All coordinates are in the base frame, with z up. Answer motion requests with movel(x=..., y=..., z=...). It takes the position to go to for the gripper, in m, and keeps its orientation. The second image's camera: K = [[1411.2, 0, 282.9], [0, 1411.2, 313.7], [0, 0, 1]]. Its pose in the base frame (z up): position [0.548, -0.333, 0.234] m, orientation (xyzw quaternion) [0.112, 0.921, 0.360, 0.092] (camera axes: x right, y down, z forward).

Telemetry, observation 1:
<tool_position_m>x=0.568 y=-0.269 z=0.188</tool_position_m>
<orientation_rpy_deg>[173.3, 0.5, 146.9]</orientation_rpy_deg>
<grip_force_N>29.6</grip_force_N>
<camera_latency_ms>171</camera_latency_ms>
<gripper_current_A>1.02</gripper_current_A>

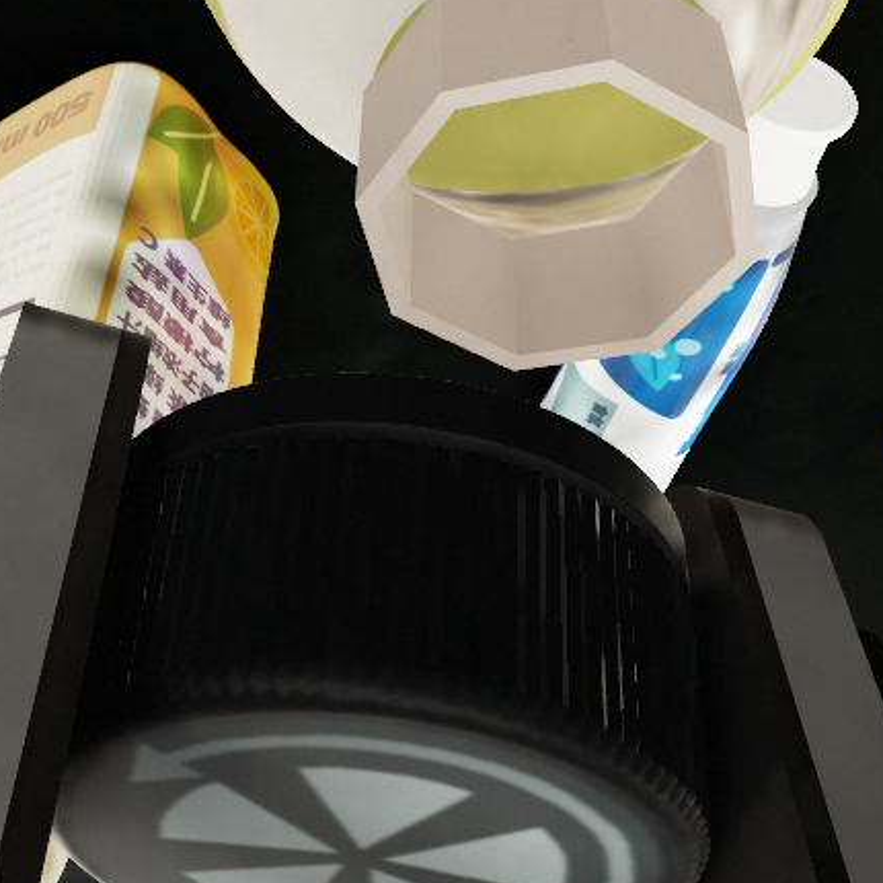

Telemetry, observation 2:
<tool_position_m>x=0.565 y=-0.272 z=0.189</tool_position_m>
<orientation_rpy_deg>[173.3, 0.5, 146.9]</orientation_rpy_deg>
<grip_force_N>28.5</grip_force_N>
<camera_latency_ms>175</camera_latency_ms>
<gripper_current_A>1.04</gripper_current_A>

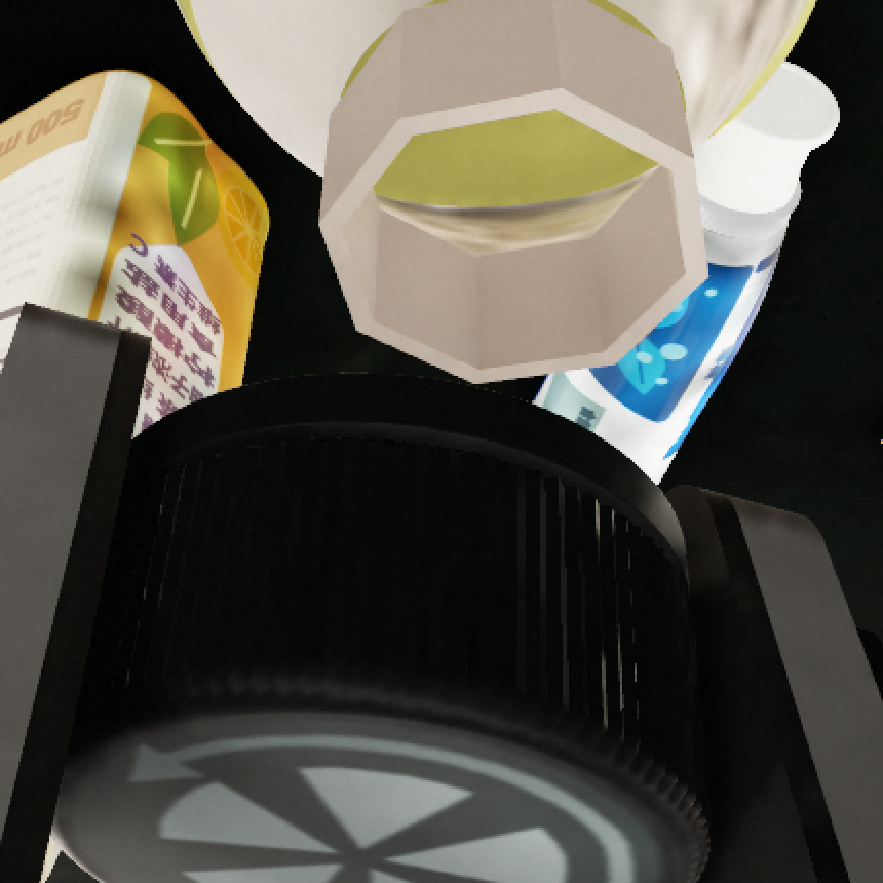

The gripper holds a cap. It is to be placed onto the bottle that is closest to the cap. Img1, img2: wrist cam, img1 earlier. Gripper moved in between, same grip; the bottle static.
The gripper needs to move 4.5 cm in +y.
movel(x=0.565, y=-0.227, z=0.189)
